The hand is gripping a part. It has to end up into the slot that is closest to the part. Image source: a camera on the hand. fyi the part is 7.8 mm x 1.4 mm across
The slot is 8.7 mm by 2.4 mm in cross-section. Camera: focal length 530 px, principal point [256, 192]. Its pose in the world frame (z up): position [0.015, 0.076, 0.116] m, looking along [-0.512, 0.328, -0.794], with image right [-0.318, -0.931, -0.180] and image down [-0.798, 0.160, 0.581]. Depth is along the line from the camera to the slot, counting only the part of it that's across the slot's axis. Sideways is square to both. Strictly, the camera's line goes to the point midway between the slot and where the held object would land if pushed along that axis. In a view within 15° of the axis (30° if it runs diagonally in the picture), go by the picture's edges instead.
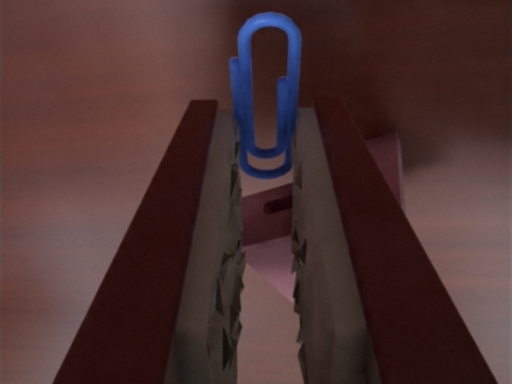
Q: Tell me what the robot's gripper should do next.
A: Tilt the part's rear end 21 deg to the left and 16 deg further from the camera, pivoting on its leading end. Then guide it straight in.
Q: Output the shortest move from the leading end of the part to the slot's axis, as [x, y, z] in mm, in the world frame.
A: [0.0, -0.2, 0.1]
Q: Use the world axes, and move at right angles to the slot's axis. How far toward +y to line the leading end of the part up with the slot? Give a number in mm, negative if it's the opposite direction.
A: 0
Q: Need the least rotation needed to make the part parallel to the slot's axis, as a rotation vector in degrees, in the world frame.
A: [-9, 1, 25]
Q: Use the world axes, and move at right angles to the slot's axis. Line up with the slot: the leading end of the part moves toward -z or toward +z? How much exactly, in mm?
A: 0 mm
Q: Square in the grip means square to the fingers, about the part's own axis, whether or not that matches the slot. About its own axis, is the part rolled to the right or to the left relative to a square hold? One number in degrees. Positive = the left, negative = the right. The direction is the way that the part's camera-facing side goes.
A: 1
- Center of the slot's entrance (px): [288, 202]
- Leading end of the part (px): [266, 177]
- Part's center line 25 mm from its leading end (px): [264, 38]
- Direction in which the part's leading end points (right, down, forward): [0.03, 0.56, 0.83]
